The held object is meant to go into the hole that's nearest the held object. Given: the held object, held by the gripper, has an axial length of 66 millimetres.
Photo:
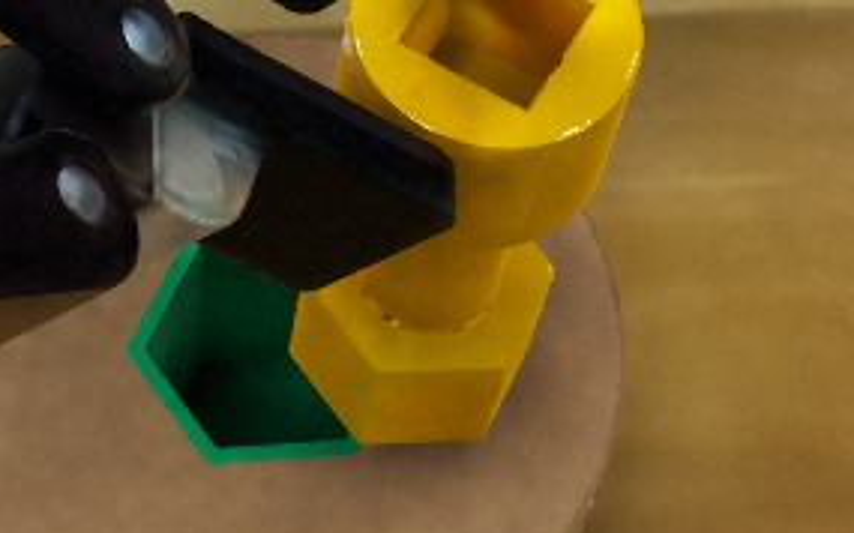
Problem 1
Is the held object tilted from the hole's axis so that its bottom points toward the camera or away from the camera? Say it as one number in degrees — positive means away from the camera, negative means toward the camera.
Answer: -5
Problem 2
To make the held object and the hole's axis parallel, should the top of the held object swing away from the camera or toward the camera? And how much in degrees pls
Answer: Toward, 5 deg
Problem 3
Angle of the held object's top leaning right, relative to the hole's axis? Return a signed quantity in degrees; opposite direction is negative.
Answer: 2
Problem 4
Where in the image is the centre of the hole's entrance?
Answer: x=271, y=341
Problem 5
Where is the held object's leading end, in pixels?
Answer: x=408, y=348
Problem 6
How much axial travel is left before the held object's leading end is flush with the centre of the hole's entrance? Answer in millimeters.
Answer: 2 mm
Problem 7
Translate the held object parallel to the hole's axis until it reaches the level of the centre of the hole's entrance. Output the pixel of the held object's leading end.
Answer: x=407, y=355
